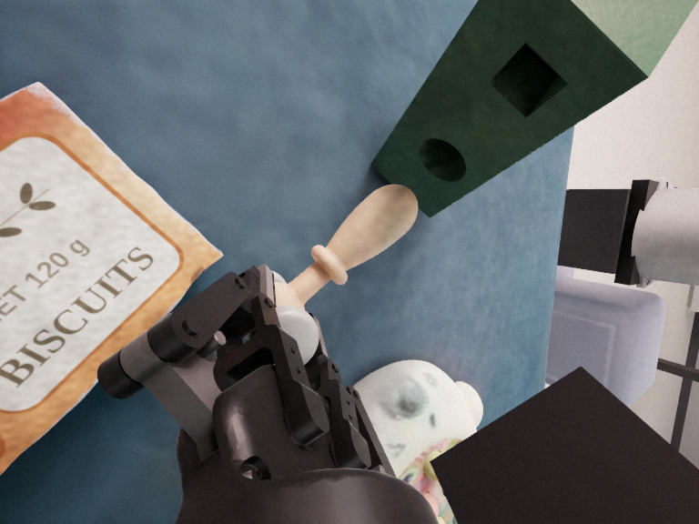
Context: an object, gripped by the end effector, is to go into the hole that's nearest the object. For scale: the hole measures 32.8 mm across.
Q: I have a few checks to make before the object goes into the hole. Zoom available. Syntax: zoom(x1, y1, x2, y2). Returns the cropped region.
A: zoom(250, 130, 510, 390)
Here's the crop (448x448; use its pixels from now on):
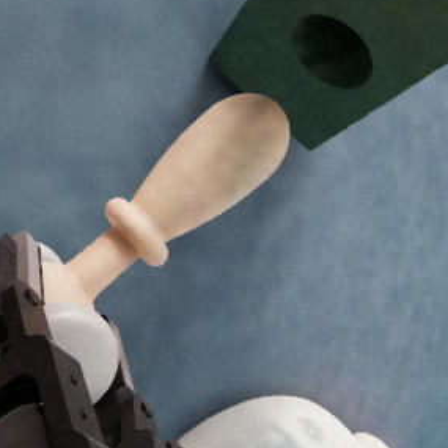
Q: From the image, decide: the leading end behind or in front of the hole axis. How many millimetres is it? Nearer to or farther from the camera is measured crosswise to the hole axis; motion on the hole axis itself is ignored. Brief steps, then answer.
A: Leading end at (278, 108), hole at (330, 53)
Gap along the axis ≈ 28.1 mm
Pushed straight in, it lands at (322, 56)
Its miss has a component of 8.0 px away from the viewer
Scale that way ≈ 1.8 px/mm
Offset = 8.0 / 1.8 = 4.4 mm
Final answer: 4.4 mm behind
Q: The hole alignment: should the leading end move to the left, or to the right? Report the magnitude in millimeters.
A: 1.6 mm right
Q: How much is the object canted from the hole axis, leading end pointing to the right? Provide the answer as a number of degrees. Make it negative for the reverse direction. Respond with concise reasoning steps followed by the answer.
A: Leading end at (278, 108)
50 mm back along its center line: (172, 200)
If it were straight, that would be at (191, 212)
The difference has a component of 22.6 px to the left
At about 2.99 px/mm, that's 22.6 / 2.99 = 7.6 mm
Its rear end leans asin(7.6 / 50) = 9° that way, so its leading end points to the right
Final answer: +9
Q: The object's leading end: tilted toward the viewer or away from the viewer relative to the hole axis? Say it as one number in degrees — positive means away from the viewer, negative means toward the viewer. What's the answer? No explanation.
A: -8
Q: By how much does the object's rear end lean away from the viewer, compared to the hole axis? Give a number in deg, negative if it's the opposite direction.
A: +8
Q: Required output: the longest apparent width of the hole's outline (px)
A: 92
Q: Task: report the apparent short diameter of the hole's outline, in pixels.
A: 60
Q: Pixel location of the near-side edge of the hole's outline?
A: (351, 28)
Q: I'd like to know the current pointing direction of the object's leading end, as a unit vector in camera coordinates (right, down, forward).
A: [0.75, -0.65, 0.13]
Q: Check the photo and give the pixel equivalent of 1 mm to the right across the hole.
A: 2.8
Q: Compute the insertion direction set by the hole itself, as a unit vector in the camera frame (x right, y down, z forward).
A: [0.62, -0.73, 0.28]
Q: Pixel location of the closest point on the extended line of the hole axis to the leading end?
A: (286, 106)
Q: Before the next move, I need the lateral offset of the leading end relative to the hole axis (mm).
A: 4.8
